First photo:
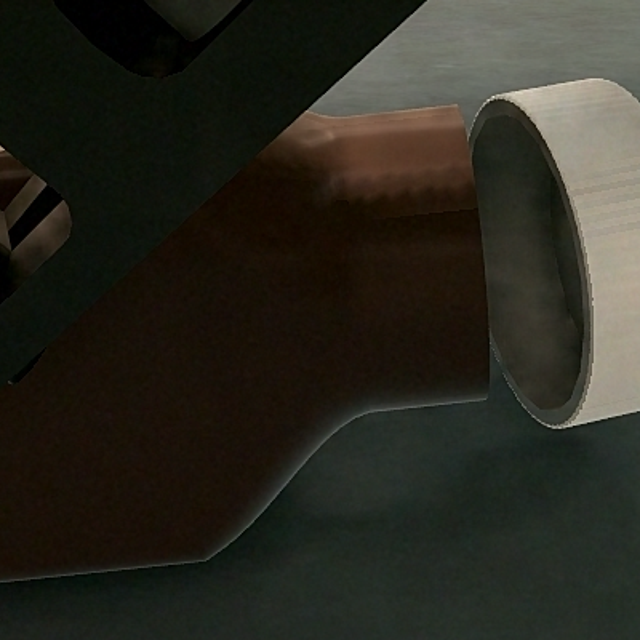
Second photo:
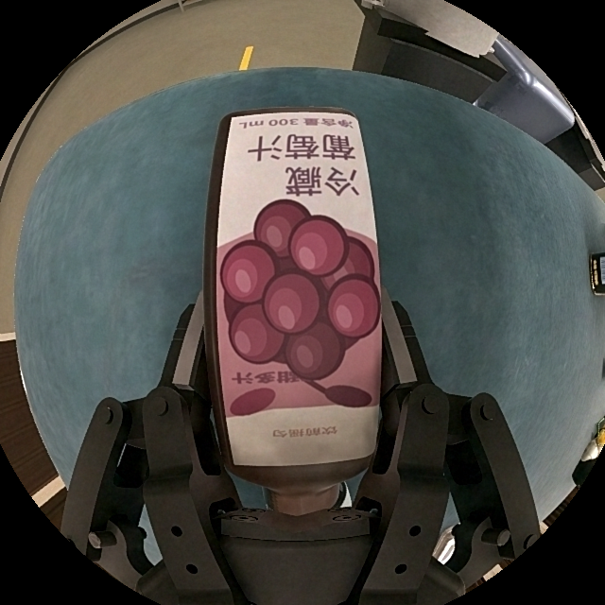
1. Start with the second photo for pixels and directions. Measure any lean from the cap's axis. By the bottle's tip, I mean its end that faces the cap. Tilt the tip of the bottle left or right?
Right
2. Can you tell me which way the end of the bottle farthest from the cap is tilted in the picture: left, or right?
Right
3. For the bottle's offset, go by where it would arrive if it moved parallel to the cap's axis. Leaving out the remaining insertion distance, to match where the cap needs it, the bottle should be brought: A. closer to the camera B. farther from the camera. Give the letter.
B
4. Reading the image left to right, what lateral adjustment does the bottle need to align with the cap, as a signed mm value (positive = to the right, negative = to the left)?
+1 mm
